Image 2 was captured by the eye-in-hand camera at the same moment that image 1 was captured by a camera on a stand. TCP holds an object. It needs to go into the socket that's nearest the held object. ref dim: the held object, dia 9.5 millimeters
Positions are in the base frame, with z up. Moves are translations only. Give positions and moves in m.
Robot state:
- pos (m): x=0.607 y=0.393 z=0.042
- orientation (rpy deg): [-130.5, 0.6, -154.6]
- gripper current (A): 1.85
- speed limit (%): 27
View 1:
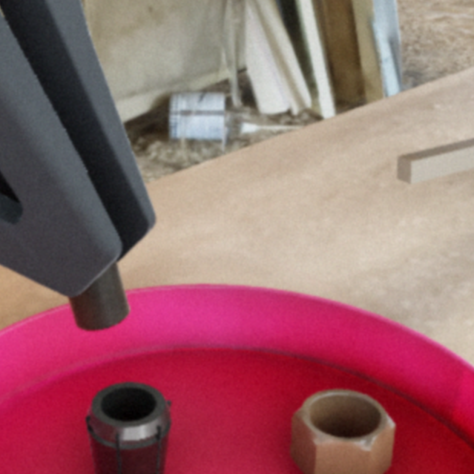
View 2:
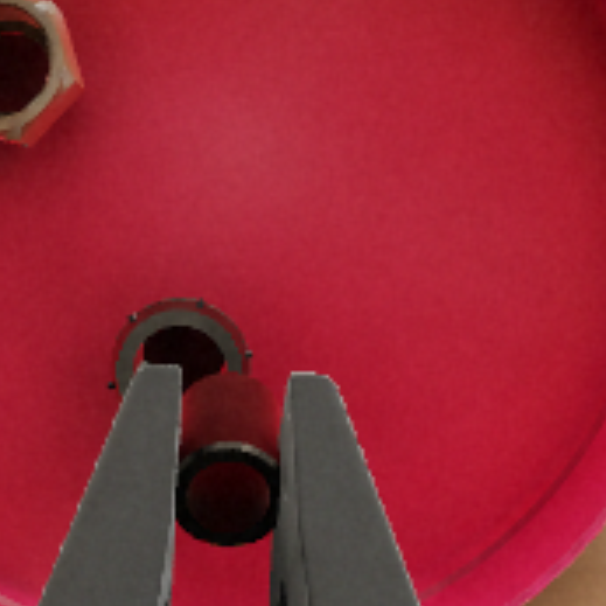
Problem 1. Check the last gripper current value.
1.85 A
